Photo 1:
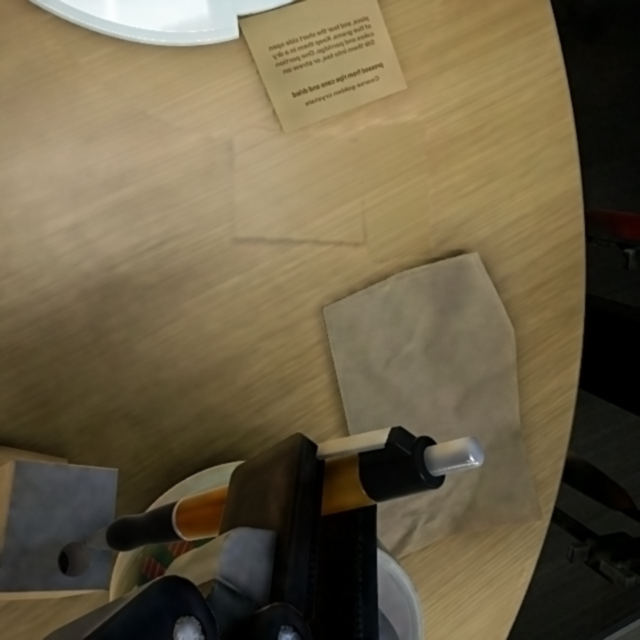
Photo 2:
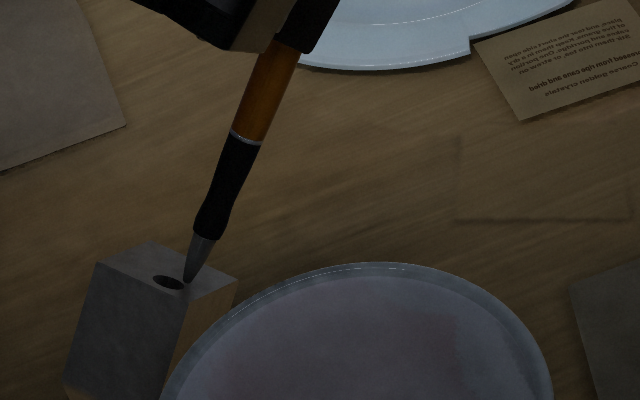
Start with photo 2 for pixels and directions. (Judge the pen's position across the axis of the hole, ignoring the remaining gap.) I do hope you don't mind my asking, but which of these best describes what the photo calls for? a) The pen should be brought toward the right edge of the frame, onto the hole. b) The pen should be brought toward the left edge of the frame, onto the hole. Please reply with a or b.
b
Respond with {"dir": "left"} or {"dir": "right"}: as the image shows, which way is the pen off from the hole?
{"dir": "right"}
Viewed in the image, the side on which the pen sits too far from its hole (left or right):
Right
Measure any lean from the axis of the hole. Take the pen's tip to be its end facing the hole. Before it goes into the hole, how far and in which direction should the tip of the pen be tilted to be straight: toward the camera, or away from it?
2° toward the camera
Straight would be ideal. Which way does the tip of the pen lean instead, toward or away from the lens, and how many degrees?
Away from the lens, 2°
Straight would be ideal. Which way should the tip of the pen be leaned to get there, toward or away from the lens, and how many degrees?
Toward the lens, 2°
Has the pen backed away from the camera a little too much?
Yes
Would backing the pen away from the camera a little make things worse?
Yes
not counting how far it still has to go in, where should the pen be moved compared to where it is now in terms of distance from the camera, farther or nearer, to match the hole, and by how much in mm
nearer, 3.3 mm
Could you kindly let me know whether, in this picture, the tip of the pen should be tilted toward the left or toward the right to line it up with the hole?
The tip should be tilted toward the right.
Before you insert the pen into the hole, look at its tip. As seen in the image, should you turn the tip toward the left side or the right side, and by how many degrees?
The right side, 5 degrees
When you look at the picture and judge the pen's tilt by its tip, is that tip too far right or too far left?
The tip is too far left.
